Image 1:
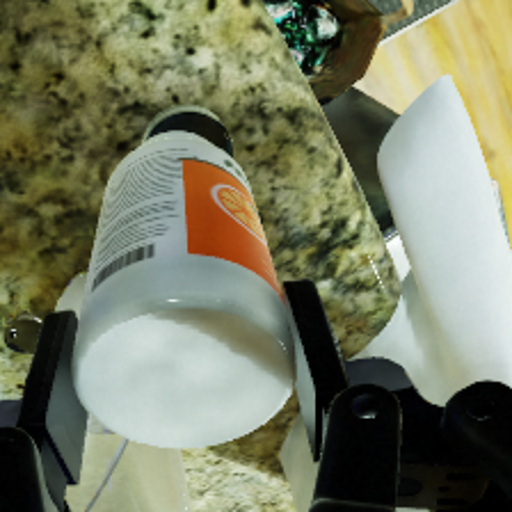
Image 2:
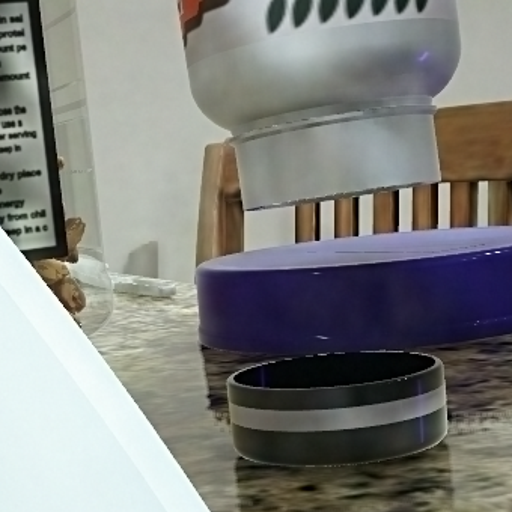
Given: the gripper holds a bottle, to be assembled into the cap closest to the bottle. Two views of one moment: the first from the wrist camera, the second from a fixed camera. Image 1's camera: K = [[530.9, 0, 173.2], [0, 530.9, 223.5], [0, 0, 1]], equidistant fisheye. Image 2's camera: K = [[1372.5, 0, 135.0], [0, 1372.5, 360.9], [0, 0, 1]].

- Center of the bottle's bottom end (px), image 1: (176, 176)
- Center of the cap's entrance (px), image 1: (188, 155)
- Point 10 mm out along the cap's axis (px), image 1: (190, 164)
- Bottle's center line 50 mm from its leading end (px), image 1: (179, 250)
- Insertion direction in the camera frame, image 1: [-0.08, -0.46, 0.88]
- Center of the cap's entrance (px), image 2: (333, 369)
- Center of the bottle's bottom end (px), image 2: (341, 196)
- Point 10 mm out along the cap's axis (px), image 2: (328, 315)
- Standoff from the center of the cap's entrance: 31.3 mm
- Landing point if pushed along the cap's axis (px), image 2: (355, 361)
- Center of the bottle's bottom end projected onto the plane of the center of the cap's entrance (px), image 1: (170, 148)

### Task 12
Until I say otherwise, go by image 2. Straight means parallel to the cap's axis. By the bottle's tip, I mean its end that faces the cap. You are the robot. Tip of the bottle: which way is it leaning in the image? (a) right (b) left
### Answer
a

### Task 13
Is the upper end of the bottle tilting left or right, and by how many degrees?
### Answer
Left, 3 degrees

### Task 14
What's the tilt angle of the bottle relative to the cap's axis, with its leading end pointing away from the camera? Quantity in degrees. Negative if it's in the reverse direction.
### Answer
-4

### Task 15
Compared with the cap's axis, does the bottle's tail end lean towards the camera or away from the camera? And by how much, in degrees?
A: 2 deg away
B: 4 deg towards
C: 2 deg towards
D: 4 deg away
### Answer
D

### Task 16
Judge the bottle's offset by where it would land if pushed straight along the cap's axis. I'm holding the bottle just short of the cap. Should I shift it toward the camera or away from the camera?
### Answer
I should shift it toward the camera.

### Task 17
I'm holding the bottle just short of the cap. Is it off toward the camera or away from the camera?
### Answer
It's off away from the camera.
